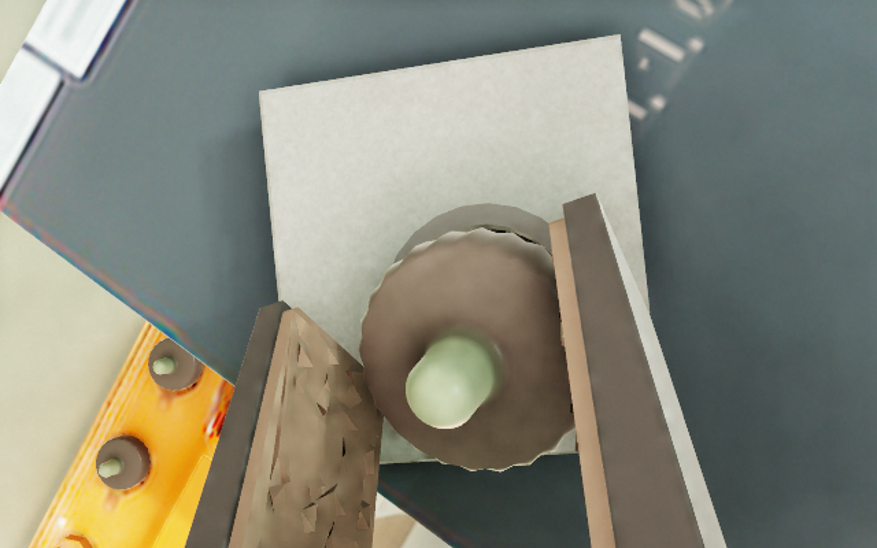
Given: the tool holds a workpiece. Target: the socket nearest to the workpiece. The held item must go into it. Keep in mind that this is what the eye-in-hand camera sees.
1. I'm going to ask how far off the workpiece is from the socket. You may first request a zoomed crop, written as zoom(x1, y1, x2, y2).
zoom(330, 120, 670, 460)
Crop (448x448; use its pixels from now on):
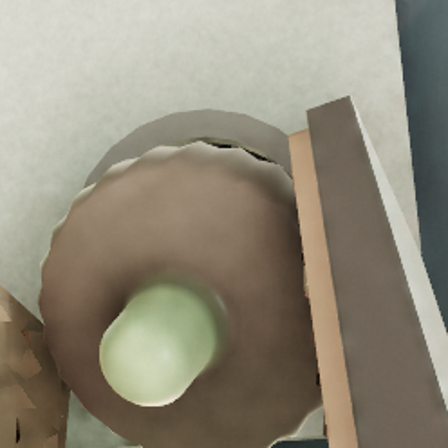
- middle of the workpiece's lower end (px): (203, 291)
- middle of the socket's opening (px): (204, 248)
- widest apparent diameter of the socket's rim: 224 px
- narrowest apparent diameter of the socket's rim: 221 px
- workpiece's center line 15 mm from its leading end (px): (166, 334)
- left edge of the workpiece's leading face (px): (63, 282)
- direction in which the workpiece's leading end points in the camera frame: [0.31, -0.20, 0.93]
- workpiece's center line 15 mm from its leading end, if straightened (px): (189, 306)

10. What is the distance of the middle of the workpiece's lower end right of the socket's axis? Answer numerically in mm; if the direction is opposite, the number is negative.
3.3

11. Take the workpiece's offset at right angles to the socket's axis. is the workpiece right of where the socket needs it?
yes

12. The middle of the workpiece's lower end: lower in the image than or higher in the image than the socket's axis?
lower

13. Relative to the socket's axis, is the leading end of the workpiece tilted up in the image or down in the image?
up

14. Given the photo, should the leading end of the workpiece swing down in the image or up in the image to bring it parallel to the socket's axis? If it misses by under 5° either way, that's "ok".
down
